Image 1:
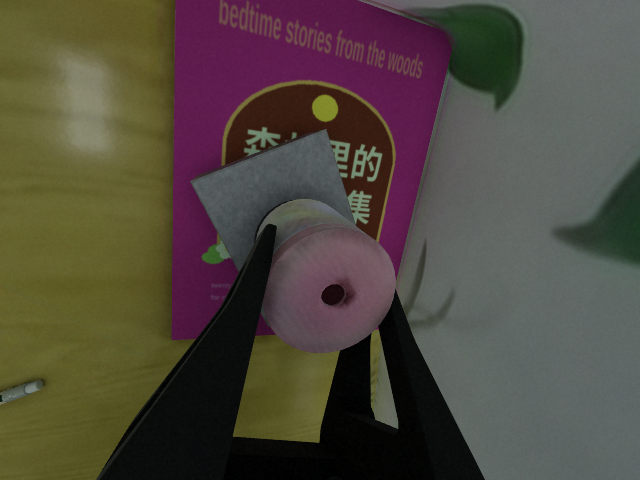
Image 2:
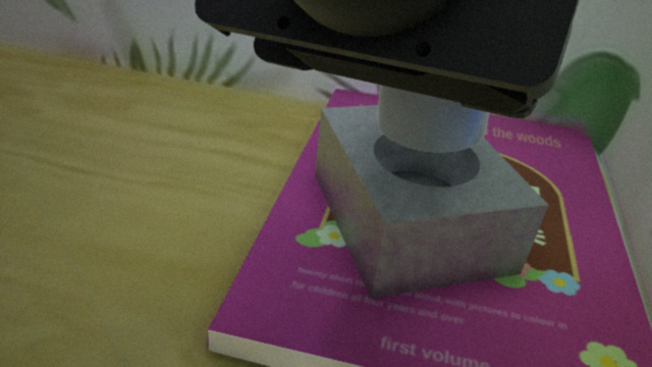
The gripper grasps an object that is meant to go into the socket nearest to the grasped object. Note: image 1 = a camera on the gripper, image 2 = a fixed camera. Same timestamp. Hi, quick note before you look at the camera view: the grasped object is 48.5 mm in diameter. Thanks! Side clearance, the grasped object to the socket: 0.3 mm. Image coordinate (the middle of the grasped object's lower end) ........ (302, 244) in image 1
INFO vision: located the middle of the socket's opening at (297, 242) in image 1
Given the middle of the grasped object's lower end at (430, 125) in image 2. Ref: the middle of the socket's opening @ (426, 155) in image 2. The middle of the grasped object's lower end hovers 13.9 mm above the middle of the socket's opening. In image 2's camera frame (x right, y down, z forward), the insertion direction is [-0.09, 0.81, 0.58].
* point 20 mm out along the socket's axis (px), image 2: (435, 117)
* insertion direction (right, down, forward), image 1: [-0.32, -0.29, 0.90]
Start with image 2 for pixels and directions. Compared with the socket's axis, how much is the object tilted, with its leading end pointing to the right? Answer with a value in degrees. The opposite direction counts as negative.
4
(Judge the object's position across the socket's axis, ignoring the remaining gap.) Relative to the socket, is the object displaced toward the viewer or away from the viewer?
Away from the viewer
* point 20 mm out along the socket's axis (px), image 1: (307, 253)
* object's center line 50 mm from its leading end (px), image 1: (329, 288)
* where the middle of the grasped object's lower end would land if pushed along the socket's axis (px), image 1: (296, 237)
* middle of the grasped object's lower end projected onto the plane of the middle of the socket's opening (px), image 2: (424, 151)
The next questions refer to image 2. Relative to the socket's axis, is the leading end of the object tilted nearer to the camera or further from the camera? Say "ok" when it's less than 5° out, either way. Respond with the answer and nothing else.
ok
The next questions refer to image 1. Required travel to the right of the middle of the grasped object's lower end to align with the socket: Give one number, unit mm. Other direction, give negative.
0.7
